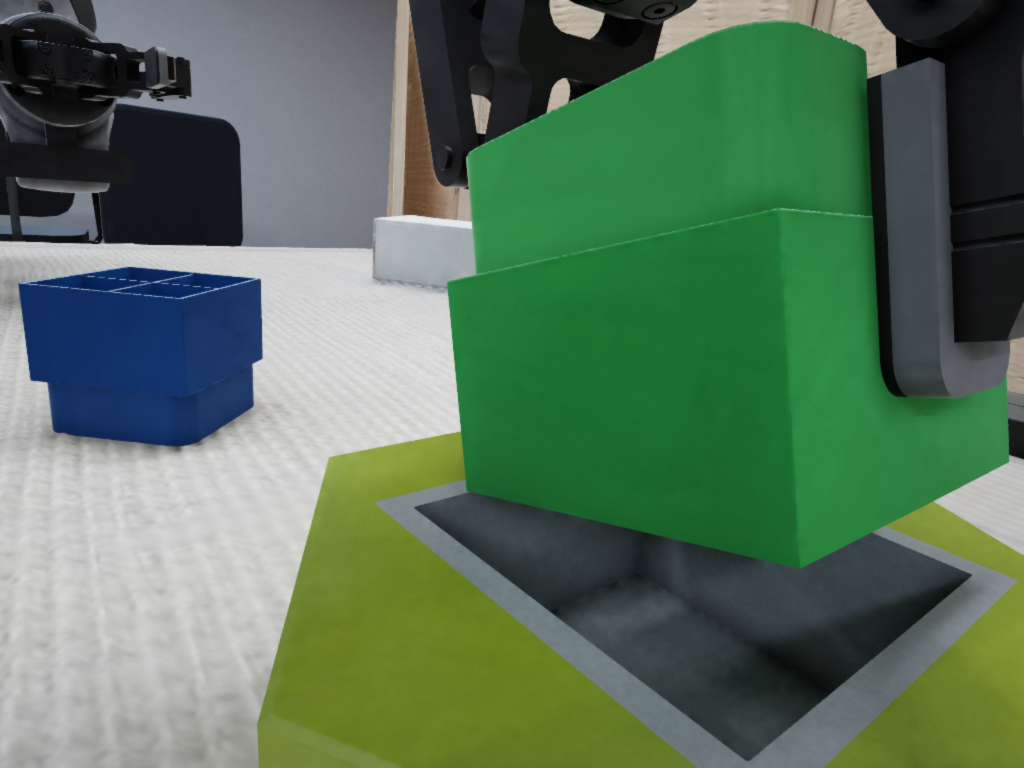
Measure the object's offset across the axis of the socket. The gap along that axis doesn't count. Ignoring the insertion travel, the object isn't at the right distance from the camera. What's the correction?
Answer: Bring it closer to the camera.
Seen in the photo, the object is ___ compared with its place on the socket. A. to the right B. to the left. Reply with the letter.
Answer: A
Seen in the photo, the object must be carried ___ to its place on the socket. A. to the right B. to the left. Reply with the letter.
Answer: B
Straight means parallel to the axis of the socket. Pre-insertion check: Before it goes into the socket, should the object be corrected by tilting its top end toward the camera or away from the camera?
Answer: Its top end should be tilted 9° toward the camera.
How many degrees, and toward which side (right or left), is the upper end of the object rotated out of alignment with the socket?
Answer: 13° to the left
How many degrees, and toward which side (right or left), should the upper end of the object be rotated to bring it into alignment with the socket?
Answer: 13° to the right
